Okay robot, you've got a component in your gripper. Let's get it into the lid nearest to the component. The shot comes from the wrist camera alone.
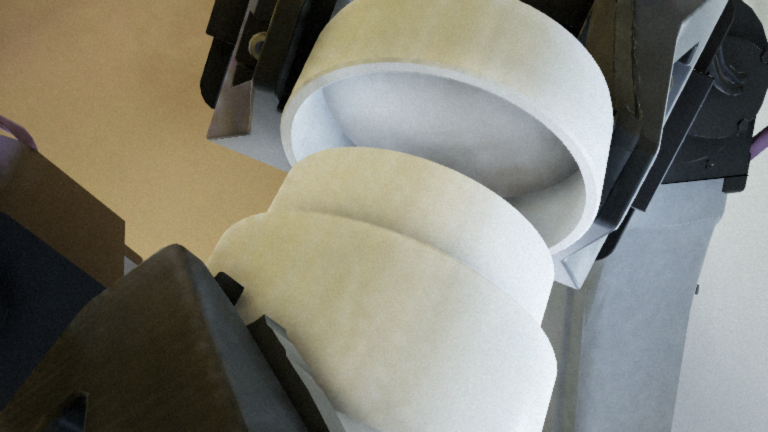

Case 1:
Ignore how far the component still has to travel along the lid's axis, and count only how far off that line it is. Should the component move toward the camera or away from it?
toward
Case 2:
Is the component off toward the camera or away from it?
away
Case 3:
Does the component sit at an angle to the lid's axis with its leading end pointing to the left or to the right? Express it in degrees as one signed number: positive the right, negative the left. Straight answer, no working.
+4.0
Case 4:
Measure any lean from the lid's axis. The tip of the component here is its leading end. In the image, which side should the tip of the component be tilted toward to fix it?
Left
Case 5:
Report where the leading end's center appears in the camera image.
(413,242)
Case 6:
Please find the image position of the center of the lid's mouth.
(432,179)
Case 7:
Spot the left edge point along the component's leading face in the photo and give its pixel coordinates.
(283,191)
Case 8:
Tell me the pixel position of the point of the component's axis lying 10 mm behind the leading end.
(378,326)
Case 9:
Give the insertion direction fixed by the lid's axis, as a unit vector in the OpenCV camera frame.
[0.29, -0.81, 0.51]
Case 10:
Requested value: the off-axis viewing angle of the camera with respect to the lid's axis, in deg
55.6
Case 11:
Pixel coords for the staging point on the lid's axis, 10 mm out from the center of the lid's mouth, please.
(406,261)
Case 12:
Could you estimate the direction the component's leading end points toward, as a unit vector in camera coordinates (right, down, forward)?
[0.35, -0.79, 0.50]
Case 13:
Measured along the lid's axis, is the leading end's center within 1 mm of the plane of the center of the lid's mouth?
No
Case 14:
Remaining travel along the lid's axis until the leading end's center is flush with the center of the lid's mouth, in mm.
6.3 mm
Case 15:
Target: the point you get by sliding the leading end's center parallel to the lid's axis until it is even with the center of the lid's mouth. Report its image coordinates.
(429,192)
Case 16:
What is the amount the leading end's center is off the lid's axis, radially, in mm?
2.6
